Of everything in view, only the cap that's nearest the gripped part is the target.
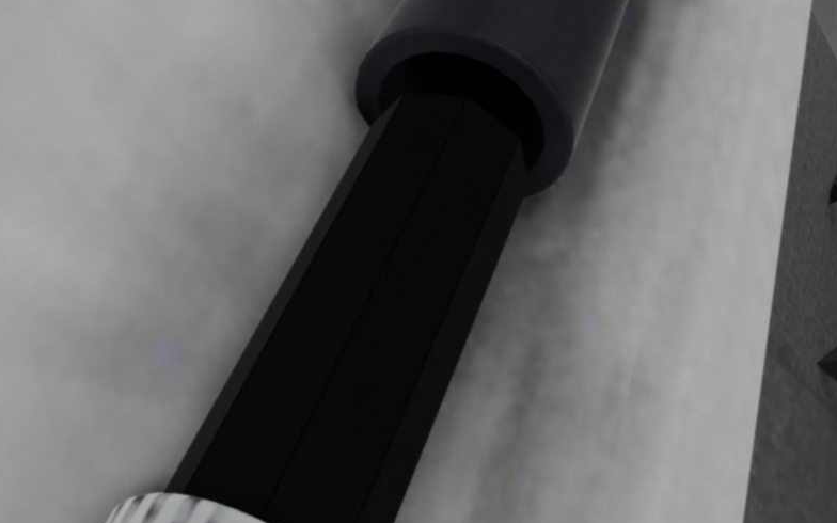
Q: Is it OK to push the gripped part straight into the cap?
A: Not yet. Move the gripped part 2 mm away from the camera. Then slide it straight in.
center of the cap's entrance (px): (460, 119)
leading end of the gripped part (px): (449, 154)
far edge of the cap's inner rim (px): (434, 171)
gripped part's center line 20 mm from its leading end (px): (359, 341)
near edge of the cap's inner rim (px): (490, 61)
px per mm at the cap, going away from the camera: 8.0
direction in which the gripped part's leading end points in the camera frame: [0.37, -0.63, 0.68]
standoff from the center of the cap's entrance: 6 mm
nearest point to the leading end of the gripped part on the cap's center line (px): (438, 163)
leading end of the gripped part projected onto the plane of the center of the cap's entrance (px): (472, 110)
